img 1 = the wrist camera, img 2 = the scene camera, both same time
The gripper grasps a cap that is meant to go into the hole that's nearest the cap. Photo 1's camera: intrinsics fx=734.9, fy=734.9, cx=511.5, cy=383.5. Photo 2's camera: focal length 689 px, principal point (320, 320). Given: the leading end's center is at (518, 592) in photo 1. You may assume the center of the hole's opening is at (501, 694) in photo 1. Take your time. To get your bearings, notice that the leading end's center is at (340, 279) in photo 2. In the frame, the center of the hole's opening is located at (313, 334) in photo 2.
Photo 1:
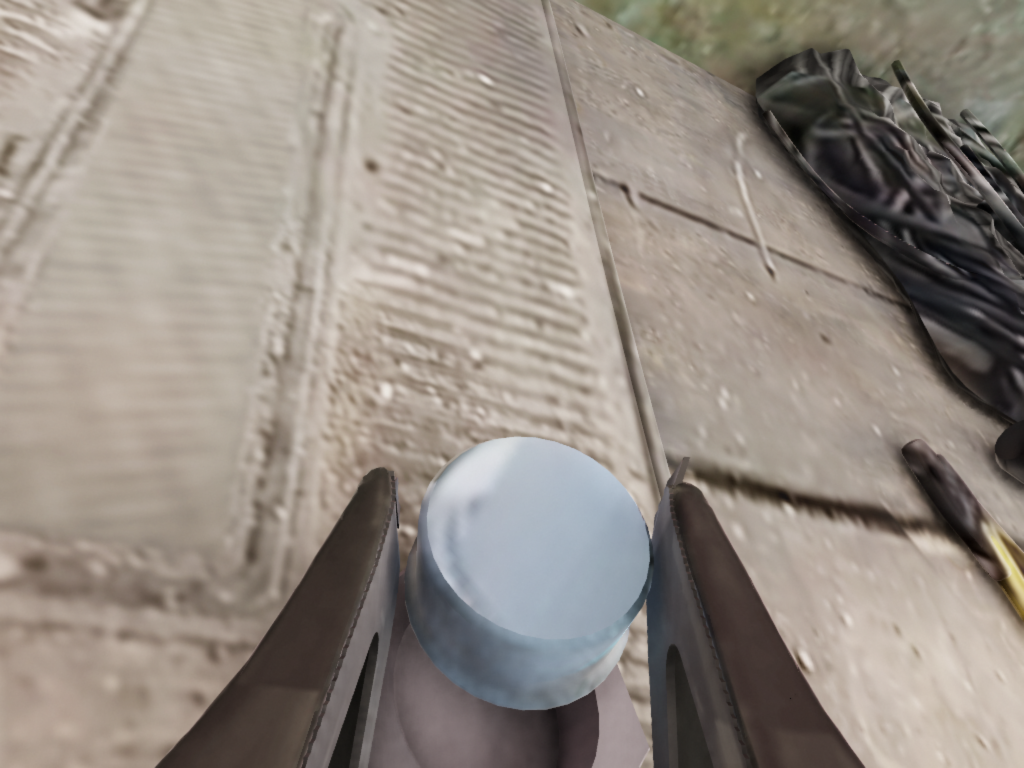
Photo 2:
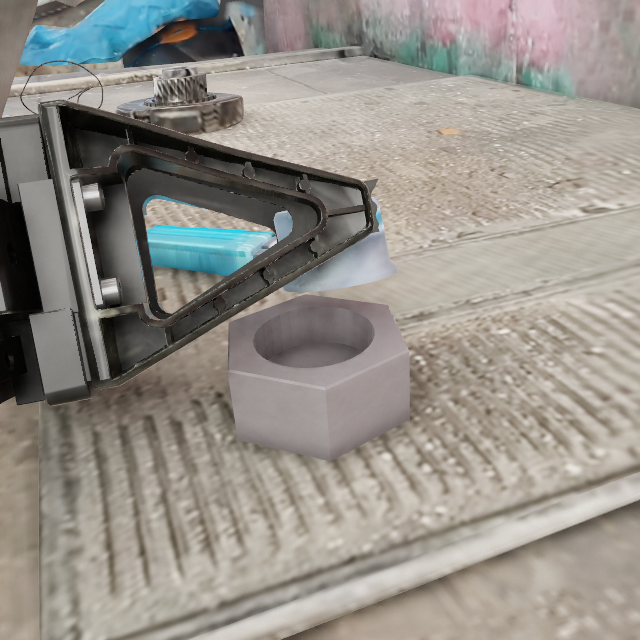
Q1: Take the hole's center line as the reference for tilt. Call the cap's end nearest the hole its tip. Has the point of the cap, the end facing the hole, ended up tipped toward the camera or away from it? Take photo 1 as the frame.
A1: Away from it
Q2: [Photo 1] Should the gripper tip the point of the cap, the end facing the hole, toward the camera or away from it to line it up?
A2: Toward the camera
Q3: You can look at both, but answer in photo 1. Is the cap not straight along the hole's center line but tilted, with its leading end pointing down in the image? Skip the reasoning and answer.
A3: Yes
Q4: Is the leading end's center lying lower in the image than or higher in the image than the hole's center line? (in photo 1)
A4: Higher
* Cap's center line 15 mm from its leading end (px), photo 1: (539, 546)
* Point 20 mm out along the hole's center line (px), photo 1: (569, 650)
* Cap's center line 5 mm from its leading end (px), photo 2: (337, 262)
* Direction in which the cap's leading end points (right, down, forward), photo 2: [0.16, 0.97, 0.19]
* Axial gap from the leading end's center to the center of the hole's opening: 14 mm
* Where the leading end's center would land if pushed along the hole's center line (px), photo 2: (343, 321)
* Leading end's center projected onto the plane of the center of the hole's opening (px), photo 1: (477, 625)
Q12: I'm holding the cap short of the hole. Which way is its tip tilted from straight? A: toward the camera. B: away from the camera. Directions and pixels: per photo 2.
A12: A
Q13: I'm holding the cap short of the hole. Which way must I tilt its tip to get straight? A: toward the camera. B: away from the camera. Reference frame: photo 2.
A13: B
